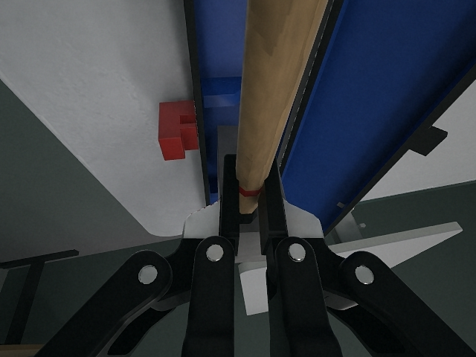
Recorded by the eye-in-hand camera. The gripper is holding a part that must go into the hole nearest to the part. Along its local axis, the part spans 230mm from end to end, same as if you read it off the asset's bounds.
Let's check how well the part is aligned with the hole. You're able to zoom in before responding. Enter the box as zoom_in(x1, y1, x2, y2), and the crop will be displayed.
zoom_in(200, 150, 300, 250)
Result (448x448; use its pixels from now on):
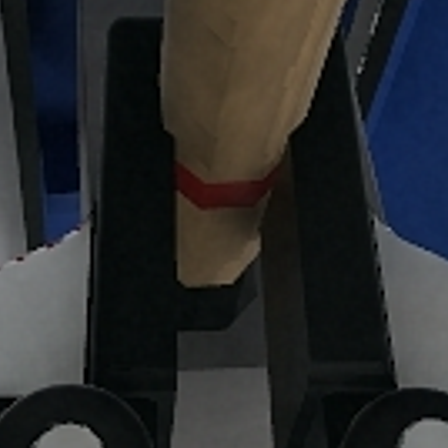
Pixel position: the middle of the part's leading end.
(203, 237)
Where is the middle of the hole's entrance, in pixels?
(195, 276)
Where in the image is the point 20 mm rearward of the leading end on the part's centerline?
(218, 163)
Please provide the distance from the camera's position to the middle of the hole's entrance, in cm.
12.8 cm
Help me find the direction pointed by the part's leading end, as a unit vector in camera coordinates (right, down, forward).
[-0.04, 0.46, 0.89]
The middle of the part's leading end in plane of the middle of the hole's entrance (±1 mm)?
no
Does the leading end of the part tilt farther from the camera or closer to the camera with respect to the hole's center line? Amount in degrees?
9 deg farther
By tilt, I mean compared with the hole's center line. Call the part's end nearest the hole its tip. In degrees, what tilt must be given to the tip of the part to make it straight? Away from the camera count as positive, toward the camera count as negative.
-9°
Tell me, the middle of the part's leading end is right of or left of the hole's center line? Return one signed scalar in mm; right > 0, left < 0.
0.2
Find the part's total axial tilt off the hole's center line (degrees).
9
